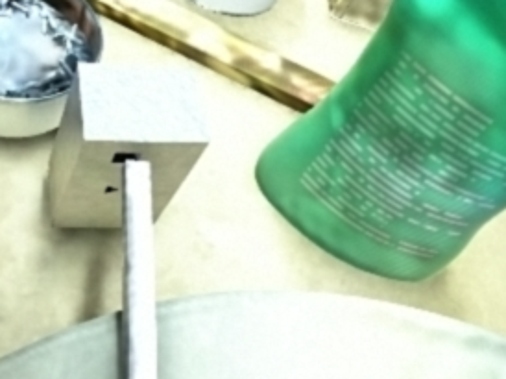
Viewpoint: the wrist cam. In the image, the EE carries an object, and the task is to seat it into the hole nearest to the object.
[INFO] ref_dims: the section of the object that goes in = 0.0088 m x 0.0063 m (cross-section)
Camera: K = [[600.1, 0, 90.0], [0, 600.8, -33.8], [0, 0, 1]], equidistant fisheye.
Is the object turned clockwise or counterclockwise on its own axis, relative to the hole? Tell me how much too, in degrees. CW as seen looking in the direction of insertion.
Can't tell exactly from this view: somewhere between 18° clockwise and 16° counterclockwise. A closer look or another angle would help.
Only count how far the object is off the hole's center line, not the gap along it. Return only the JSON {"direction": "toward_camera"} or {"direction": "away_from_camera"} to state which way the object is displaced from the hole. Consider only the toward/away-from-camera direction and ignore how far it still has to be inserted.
{"direction": "toward_camera"}
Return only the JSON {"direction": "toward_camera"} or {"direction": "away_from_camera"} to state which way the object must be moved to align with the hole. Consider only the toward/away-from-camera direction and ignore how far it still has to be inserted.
{"direction": "away_from_camera"}
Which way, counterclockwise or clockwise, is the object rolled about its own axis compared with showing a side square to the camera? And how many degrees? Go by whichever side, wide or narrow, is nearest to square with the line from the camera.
Can't tell exactly from this view: probably between 34° clockwise and 0°. I'd look again from closer, or from another side.
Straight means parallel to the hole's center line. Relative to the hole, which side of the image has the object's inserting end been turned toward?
Right
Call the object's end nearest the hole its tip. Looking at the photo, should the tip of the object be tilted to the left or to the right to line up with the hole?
To the left.
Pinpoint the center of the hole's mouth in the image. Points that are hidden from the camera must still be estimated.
(126, 157)
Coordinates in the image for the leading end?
(135, 164)
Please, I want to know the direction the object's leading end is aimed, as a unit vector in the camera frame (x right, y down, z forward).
[0.02, -0.67, 0.74]
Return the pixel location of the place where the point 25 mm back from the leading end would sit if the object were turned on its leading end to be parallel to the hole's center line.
(145, 230)
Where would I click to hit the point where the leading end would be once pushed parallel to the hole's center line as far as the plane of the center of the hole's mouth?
(133, 146)
